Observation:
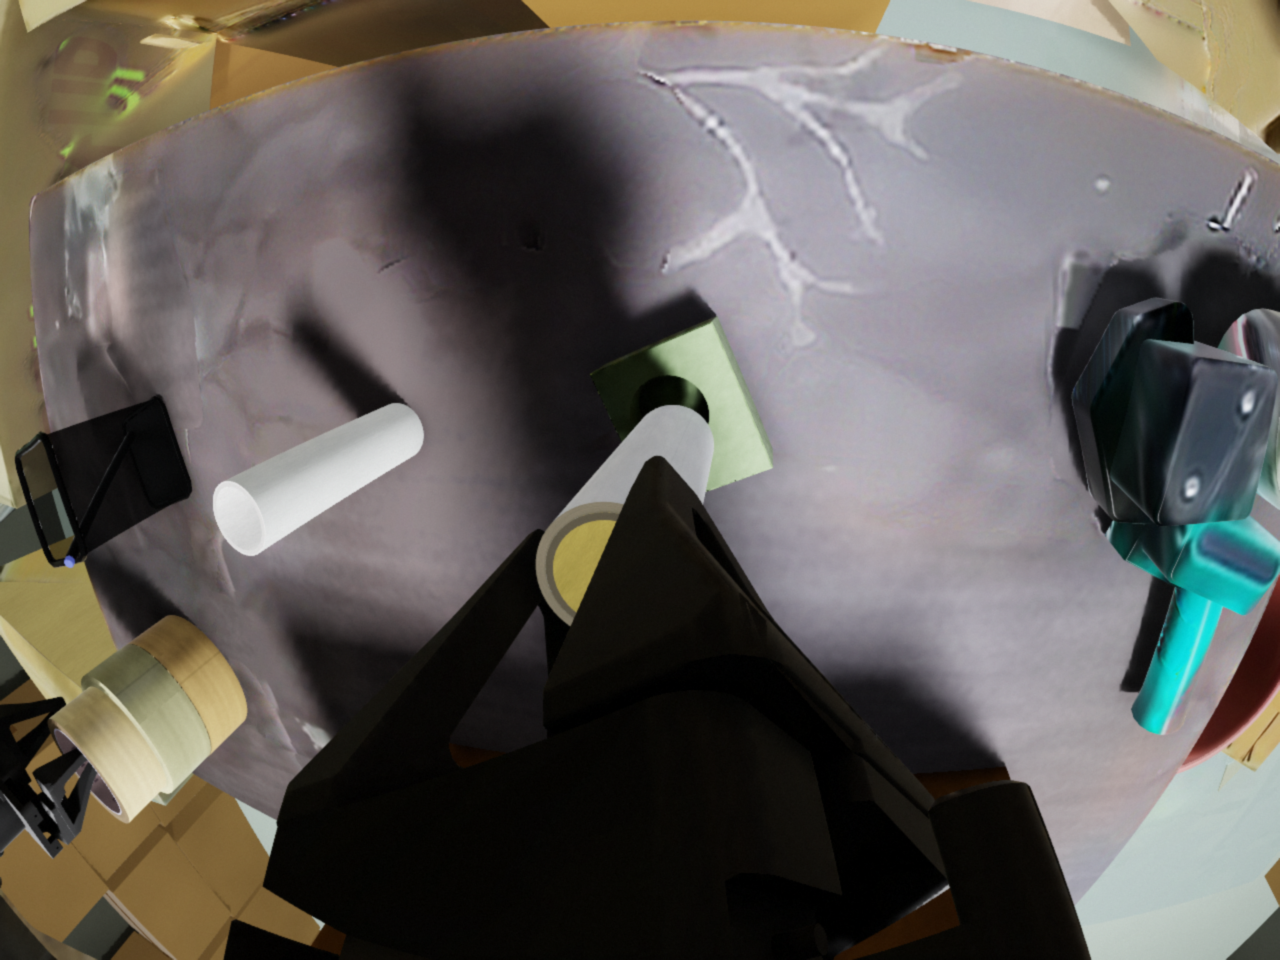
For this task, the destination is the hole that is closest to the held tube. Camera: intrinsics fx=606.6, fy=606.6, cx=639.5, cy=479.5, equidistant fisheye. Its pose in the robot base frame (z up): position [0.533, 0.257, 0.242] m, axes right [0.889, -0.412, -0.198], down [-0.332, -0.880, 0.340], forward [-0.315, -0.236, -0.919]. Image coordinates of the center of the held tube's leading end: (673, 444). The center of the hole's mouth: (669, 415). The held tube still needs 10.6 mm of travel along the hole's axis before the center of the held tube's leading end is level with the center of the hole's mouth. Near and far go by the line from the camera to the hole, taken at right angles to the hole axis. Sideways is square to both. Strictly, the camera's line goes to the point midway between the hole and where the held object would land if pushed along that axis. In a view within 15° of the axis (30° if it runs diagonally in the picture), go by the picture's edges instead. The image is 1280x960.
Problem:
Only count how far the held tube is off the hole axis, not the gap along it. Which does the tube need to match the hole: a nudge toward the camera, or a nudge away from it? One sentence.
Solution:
It needs a nudge toward the camera.
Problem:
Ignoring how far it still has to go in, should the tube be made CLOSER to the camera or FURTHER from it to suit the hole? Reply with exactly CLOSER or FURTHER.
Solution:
CLOSER
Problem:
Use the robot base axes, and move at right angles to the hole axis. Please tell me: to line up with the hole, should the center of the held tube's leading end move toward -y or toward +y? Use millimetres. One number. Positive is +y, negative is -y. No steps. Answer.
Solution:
+8.9
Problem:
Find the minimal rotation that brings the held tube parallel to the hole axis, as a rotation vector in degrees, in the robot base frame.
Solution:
[3, -4, 0]
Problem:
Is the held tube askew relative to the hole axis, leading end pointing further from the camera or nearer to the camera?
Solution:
further
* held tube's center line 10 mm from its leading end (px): (670, 451)
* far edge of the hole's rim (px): (650, 448)
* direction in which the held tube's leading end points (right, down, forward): [0.16, -0.28, 0.95]
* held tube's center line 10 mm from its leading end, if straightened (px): (669, 453)
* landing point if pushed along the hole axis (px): (677, 436)
